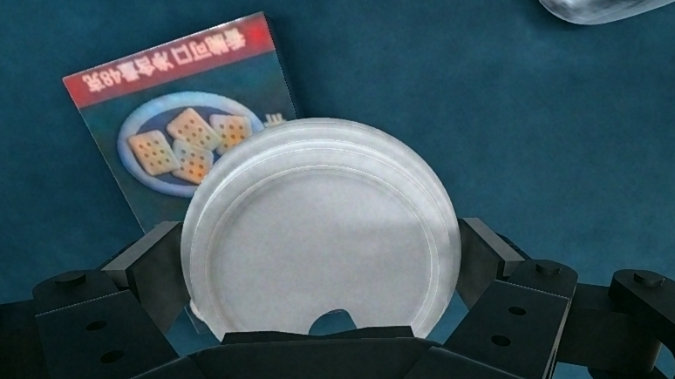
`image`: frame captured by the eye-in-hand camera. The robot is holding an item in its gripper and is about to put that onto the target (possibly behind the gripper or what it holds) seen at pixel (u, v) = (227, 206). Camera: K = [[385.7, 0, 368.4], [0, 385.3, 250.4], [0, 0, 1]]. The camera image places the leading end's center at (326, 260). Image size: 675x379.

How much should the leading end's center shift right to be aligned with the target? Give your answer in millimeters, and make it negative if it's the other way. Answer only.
-58.0

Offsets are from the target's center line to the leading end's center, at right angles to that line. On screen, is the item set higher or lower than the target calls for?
higher

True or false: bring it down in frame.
True
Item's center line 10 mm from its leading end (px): (325, 274)
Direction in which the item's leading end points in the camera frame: [-0.09, -0.38, 0.92]
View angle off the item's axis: 24°
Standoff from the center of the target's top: 76.4 mm
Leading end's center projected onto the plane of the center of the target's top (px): (343, 193)
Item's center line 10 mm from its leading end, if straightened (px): (322, 275)
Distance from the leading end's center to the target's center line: 58.4 mm
